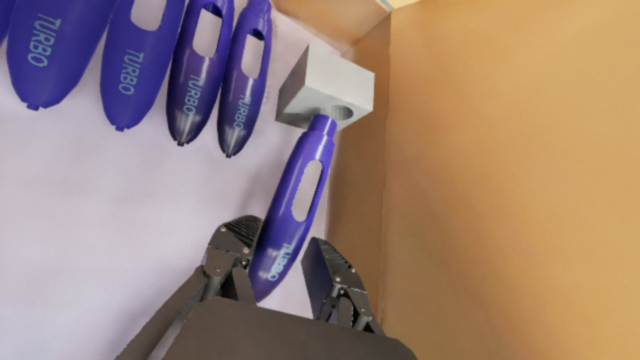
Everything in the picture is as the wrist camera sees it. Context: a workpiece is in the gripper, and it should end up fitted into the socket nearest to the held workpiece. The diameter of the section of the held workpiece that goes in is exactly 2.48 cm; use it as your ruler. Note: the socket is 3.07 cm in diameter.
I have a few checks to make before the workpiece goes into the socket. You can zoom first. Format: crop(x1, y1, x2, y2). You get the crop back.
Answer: crop(250, 70, 420, 240)
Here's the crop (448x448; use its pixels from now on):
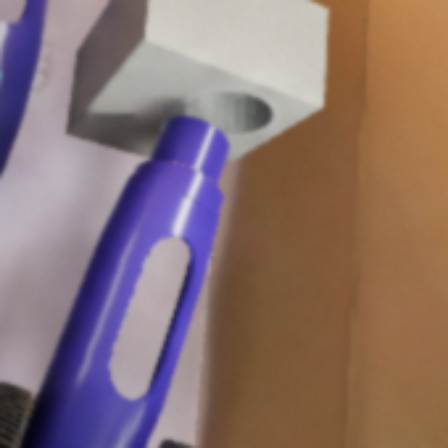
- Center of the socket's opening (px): [229, 114]
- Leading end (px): [196, 135]
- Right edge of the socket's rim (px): [272, 117]
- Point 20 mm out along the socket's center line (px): [225, 167]
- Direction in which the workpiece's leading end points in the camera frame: [0.32, -0.92, 0.25]
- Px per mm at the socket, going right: 2.8
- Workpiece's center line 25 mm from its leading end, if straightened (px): [190, 204]
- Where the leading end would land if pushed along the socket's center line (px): [199, 107]
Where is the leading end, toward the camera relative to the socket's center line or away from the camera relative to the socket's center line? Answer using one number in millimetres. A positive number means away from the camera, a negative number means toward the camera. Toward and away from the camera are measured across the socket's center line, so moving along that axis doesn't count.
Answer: -3.5
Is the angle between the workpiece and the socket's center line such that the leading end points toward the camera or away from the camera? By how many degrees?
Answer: Away, 4 degrees
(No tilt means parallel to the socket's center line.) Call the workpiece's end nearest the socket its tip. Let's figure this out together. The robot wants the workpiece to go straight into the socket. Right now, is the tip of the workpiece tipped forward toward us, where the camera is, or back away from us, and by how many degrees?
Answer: Back away from us, 4 degrees.
